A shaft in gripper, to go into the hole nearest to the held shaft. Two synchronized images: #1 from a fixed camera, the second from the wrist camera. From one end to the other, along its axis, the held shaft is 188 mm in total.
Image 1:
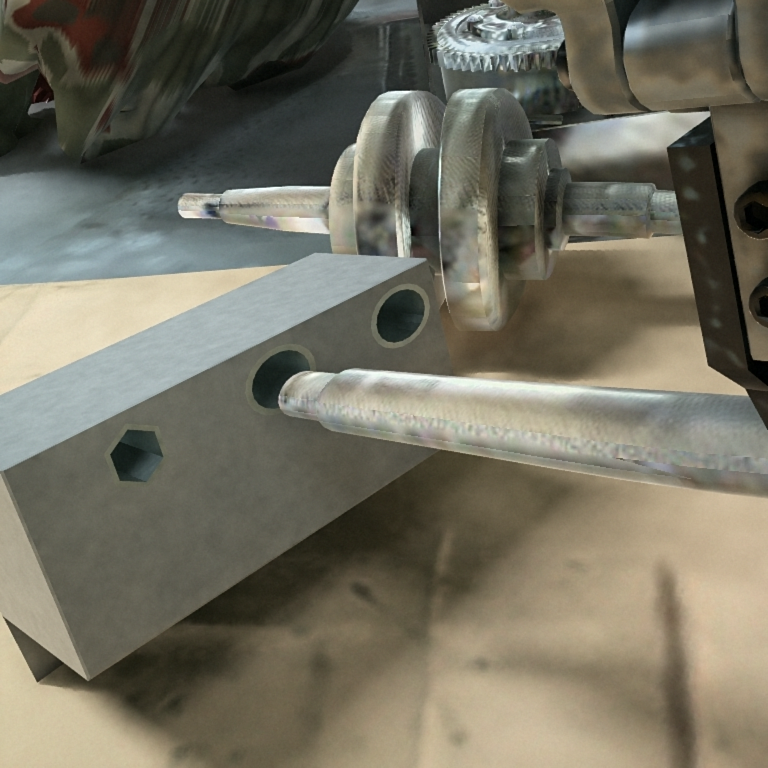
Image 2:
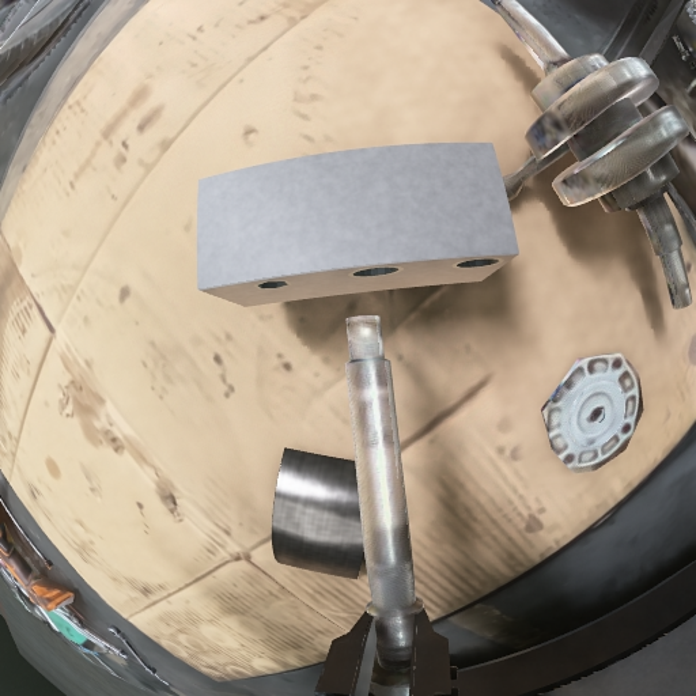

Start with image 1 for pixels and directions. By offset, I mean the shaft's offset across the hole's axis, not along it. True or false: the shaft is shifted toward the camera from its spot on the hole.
True
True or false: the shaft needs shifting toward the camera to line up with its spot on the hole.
False
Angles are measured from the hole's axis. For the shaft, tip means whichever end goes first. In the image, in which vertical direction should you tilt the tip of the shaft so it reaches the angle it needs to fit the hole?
Up
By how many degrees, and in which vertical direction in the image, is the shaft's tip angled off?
3° down
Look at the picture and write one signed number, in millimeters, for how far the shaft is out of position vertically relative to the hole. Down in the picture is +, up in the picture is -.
+2.2 mm
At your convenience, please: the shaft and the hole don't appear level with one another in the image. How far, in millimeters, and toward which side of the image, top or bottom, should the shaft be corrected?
Toward the top, 2.2 mm
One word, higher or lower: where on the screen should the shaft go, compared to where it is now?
higher
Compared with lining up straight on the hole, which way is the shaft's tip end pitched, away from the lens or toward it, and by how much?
Away from the lens, 2°
